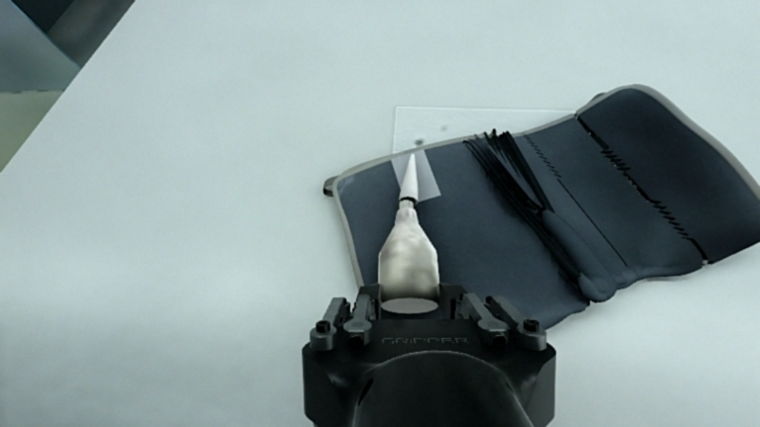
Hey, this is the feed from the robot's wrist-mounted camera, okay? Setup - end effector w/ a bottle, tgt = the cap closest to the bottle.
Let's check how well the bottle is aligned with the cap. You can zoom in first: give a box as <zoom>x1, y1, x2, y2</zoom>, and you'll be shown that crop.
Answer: <zoom>340, 170, 440, 270</zoom>
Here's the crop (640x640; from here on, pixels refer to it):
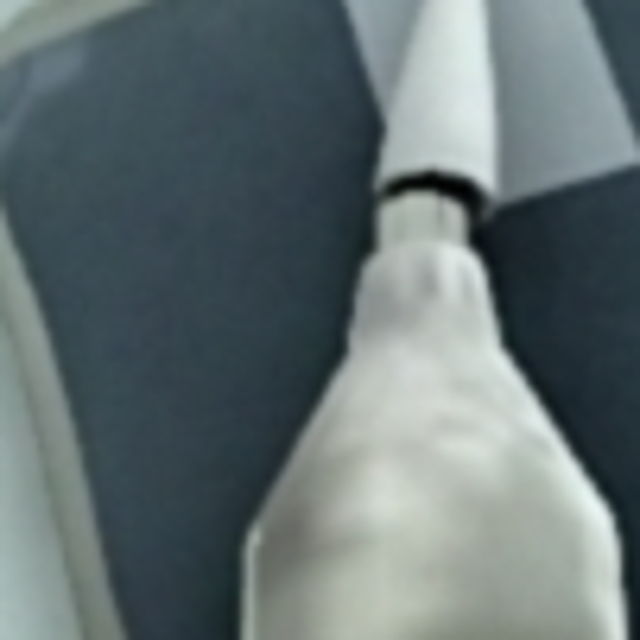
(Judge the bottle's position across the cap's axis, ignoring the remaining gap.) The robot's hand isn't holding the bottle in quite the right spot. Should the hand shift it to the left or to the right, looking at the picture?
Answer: It should shift it to the right.
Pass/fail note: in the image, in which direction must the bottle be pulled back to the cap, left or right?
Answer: Right
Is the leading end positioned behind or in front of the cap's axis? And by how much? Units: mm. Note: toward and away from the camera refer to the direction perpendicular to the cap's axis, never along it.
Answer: behind, 1.6 mm
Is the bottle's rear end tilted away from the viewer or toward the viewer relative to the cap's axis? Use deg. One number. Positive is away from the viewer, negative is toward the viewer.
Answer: -1.7
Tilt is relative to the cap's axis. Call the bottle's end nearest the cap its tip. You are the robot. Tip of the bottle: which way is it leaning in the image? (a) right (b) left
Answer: b
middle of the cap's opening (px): [434, 202]
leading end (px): [420, 217]
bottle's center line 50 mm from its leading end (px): [432, 572]
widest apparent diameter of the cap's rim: 102 px
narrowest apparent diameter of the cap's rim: 55 px
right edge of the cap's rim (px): [486, 206]
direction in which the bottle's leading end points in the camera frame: [0.02, -0.85, 0.53]
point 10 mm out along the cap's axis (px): [428, 267]
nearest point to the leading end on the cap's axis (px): [433, 211]
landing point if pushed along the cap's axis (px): [421, 207]
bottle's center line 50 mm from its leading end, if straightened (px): [386, 574]
